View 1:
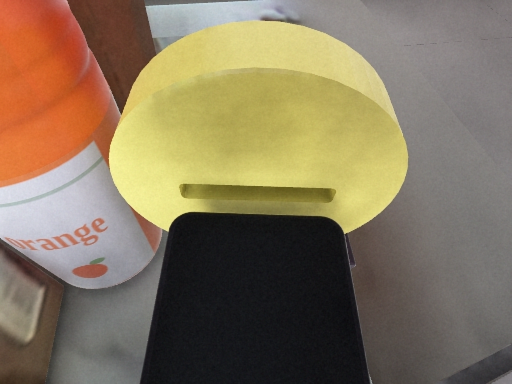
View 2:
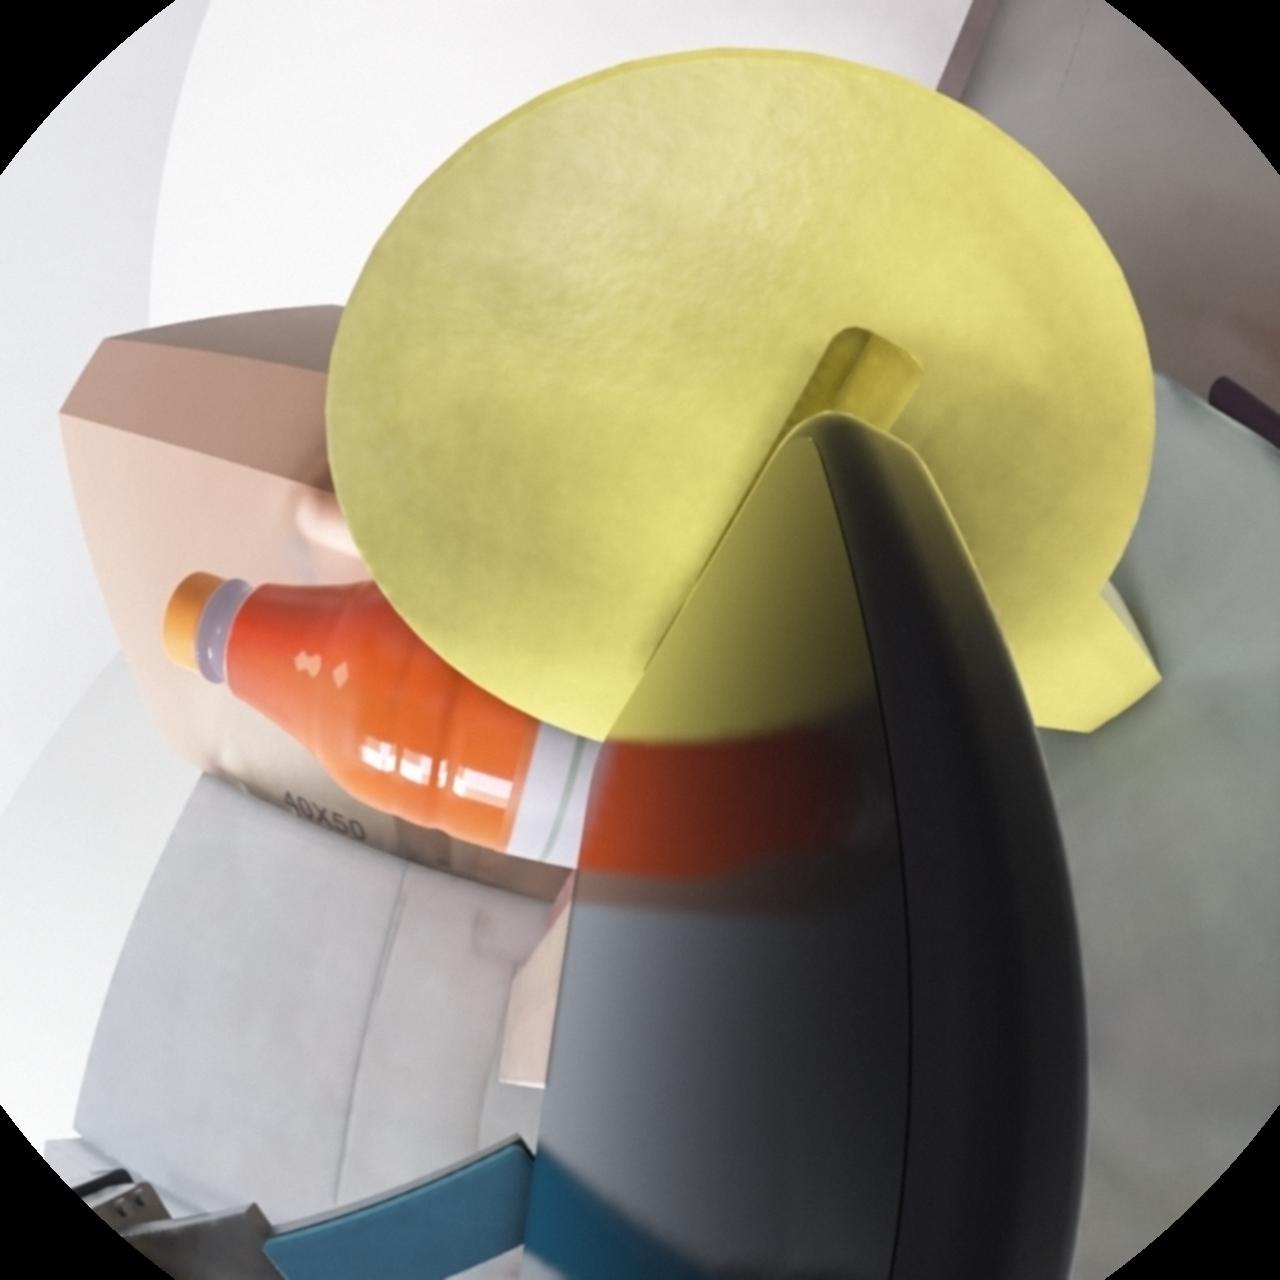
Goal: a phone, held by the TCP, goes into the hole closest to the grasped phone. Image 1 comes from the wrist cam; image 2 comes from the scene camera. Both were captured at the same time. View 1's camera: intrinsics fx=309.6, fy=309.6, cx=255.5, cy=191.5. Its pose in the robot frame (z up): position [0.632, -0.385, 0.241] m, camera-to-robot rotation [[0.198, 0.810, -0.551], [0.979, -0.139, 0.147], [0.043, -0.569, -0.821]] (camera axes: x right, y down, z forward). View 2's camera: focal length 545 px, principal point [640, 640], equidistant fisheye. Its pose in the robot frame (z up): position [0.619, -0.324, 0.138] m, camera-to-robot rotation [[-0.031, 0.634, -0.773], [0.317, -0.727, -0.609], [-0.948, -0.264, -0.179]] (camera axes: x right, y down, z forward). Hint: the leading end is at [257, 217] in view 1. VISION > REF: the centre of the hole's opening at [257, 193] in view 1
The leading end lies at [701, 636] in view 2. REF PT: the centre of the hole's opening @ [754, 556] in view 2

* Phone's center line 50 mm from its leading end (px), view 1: [256, 334]
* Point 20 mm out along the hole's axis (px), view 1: [257, 227]
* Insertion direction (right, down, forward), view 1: [0.01, -0.82, 0.57]
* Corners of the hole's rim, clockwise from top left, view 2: [843, 316], [932, 365], [698, 694], [638, 678]
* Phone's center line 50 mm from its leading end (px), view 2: [674, 1048]
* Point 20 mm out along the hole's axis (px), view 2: [761, 655]
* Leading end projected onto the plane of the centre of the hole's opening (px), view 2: [703, 542]
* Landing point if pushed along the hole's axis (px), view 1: [257, 183]

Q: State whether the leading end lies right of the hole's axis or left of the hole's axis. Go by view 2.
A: Left

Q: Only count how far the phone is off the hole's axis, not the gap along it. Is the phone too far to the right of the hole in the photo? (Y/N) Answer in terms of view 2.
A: N

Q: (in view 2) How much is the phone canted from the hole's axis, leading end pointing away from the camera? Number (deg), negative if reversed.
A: 0

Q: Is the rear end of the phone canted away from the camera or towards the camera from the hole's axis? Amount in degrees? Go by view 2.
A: 0°

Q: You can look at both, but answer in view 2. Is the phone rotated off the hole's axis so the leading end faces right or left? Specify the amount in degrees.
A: 0°

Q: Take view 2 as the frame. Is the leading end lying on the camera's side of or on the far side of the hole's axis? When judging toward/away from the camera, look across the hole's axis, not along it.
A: Camera's side

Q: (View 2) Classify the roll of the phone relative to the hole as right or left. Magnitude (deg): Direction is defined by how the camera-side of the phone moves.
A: Right, 1°

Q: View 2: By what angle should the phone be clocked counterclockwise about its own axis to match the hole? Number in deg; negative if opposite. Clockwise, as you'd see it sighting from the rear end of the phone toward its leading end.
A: 1

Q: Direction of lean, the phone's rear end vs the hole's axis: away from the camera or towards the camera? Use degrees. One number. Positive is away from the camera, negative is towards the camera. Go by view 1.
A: 0

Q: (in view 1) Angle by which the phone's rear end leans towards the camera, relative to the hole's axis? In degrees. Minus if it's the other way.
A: 0
